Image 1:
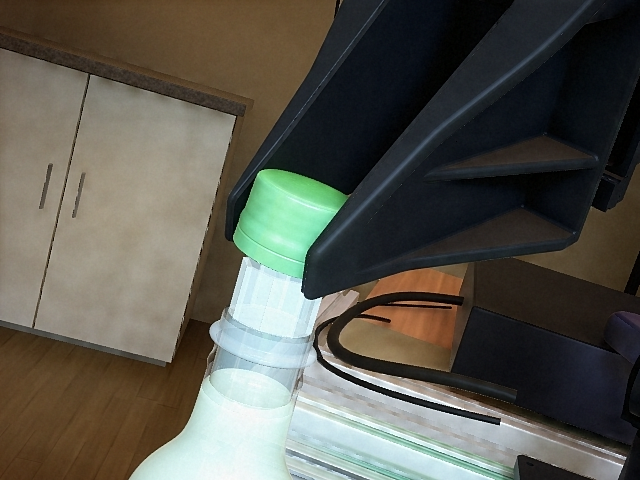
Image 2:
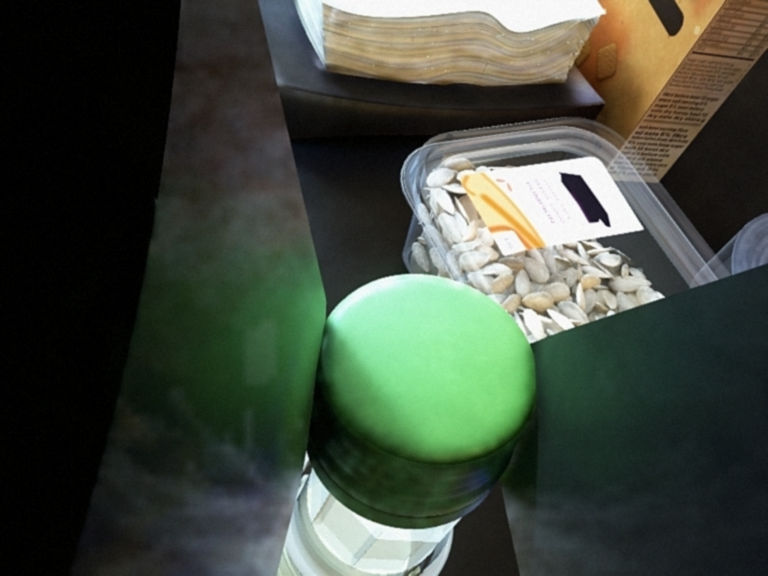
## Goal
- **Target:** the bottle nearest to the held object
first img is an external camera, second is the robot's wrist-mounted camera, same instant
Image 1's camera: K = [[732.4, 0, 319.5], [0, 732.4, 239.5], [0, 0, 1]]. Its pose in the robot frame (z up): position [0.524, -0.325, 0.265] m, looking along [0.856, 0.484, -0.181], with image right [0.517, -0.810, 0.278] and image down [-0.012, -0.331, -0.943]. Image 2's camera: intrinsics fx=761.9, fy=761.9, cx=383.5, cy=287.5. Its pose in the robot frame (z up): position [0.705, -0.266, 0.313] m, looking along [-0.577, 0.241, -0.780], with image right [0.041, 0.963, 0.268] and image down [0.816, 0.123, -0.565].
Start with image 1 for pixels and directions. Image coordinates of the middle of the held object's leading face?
(285, 255)
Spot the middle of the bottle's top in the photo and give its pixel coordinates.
(284, 270)
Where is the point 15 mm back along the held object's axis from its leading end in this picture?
(308, 196)
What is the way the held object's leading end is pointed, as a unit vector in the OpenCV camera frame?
[-0.35, 0.89, 0.28]
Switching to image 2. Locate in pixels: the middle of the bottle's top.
(404, 464)
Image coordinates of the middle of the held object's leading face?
(405, 429)
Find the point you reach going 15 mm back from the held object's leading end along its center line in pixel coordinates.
(427, 366)
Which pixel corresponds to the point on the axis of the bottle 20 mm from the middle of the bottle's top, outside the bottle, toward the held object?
(457, 393)
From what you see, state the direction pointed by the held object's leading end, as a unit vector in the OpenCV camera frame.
[-0.14, 0.61, 0.78]
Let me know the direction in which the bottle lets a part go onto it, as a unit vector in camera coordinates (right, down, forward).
[-0.27, 0.57, 0.78]
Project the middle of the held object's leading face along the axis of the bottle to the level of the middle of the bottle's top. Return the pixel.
(395, 443)
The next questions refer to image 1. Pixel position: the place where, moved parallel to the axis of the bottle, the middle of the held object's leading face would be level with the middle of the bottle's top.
(280, 272)
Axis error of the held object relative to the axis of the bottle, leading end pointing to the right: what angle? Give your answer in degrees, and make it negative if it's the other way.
-5
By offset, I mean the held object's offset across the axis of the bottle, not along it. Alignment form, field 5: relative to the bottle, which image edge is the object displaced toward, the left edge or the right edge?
Left edge
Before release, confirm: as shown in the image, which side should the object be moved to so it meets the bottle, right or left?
Right
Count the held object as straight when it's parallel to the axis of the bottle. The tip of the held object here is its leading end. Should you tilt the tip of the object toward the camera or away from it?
toward
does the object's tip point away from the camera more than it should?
yes
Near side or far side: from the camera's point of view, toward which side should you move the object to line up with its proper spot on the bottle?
Far side
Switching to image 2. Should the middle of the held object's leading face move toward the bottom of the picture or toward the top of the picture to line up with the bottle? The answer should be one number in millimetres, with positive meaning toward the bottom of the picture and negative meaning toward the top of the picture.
2.8
